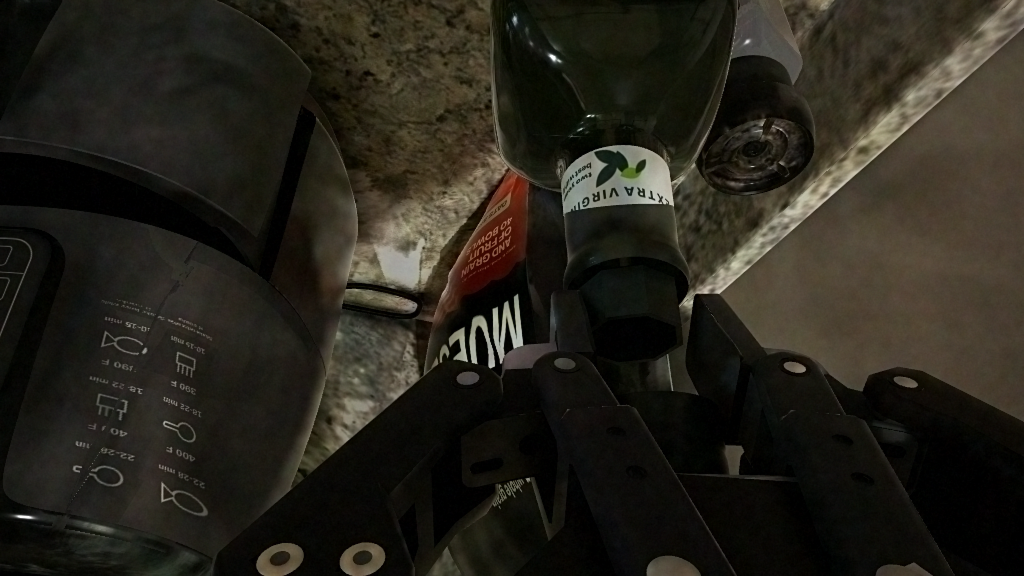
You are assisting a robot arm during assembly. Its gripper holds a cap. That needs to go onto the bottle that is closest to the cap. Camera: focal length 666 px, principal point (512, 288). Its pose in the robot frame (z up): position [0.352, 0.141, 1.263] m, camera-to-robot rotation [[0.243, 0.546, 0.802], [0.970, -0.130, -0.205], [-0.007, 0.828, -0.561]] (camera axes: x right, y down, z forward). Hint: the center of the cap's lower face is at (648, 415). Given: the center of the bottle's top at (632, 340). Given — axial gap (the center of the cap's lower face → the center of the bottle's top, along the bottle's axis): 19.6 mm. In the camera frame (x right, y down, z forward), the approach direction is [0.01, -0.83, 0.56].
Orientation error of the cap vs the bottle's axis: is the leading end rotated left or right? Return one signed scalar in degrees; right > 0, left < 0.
1
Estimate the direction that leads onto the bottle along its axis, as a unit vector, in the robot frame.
[0.00, 0.00, -1.00]
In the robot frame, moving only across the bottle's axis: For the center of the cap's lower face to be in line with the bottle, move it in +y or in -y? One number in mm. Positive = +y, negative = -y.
-1.8
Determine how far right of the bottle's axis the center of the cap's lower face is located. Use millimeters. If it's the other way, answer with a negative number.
1.8
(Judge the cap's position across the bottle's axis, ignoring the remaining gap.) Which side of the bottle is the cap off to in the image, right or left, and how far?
Right, 1.8 mm
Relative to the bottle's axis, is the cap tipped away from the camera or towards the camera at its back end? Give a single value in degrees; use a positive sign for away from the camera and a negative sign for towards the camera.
4
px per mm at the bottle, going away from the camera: 2.0
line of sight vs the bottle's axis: 61°
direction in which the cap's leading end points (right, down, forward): [0.01, -0.87, 0.50]
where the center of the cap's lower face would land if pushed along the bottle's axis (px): (639, 339)
